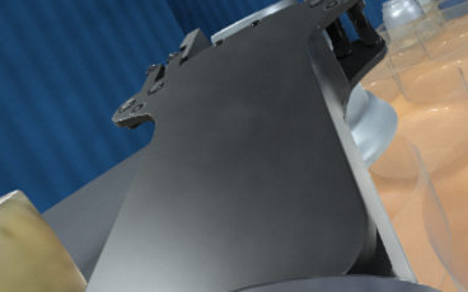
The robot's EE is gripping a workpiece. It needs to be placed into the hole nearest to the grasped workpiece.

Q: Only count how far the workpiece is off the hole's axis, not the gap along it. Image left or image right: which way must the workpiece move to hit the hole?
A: Image left
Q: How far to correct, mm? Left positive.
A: 4.9 mm
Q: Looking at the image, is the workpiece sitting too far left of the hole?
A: No
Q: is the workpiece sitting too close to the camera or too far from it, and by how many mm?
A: too far from the camera, 7.4 mm
